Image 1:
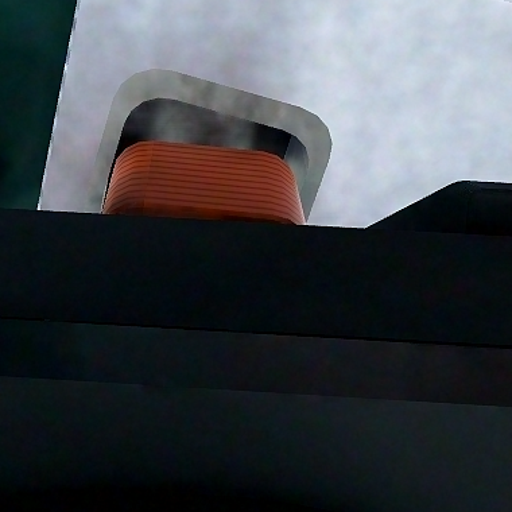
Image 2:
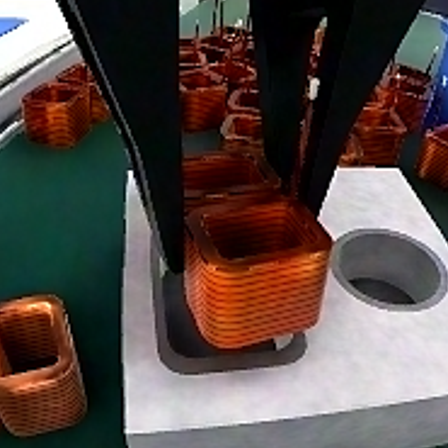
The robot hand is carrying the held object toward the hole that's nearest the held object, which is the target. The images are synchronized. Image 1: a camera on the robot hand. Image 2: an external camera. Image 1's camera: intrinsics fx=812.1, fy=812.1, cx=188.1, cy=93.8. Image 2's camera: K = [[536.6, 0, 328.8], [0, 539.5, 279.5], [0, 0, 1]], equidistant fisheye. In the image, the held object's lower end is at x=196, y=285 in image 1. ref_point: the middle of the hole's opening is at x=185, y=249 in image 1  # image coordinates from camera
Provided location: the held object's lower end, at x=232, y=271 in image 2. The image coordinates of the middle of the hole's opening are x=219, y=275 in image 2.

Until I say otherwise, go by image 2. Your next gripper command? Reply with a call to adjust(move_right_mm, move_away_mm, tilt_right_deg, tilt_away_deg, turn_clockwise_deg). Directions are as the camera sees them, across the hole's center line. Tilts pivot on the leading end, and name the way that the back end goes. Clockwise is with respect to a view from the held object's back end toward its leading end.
adjust(-3.6, 2.9, 1, -4, 11)
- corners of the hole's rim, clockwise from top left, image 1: x=127, y=89, x=320, y=134, x=233, y=384, x=67, y=350
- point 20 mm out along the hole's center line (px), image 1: x=180, y=327
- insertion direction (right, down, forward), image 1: [0.03, -0.42, 0.91]
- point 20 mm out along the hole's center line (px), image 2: x=222, y=216
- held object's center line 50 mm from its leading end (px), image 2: x=243, y=87
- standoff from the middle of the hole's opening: 4 mm
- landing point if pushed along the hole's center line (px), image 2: x=231, y=283
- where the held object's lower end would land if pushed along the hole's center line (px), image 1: x=197, y=269
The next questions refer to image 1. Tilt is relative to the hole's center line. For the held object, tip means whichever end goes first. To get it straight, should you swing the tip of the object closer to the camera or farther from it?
closer
